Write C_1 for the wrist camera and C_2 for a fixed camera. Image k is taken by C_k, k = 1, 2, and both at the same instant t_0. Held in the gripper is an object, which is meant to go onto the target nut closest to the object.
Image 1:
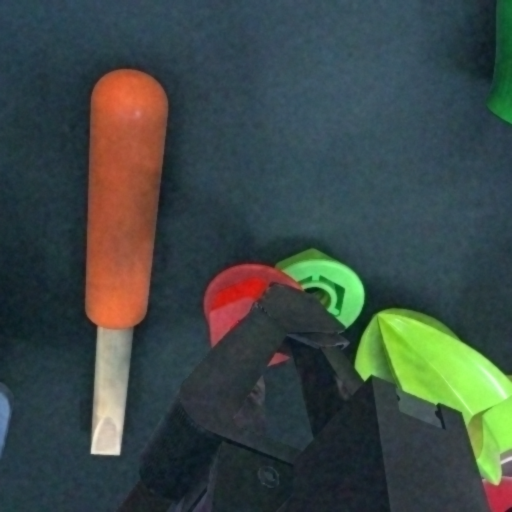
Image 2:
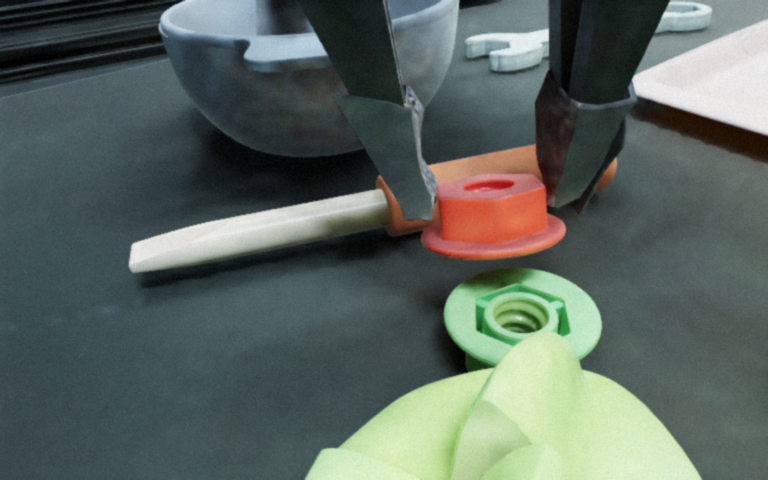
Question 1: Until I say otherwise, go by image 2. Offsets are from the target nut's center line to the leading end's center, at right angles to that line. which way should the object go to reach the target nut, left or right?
right

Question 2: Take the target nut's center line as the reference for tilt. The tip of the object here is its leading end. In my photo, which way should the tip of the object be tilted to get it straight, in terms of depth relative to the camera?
Away from the camera

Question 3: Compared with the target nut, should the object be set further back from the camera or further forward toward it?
Further forward

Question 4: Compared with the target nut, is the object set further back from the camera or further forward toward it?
Further back

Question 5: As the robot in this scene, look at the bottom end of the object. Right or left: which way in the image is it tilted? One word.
right
